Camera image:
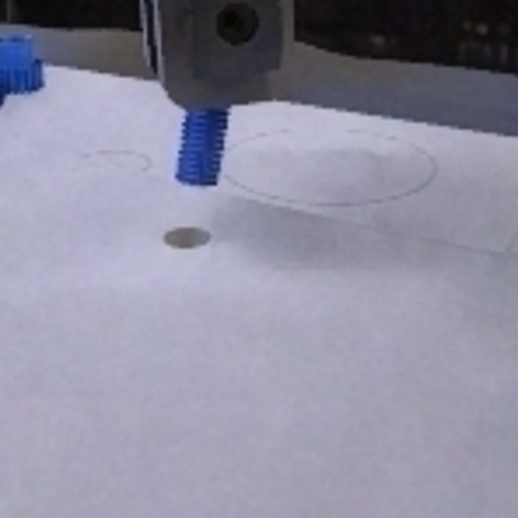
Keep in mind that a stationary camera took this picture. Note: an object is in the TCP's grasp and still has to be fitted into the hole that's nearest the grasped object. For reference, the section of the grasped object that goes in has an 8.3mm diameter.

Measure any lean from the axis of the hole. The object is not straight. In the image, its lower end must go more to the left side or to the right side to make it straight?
right
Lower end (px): [196, 180]
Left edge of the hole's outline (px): [163, 237]
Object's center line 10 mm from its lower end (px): [204, 127]
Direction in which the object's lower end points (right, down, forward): [-0.16, 0.98, 0.15]
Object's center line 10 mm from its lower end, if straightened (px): [195, 128]
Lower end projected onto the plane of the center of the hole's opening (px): [197, 235]
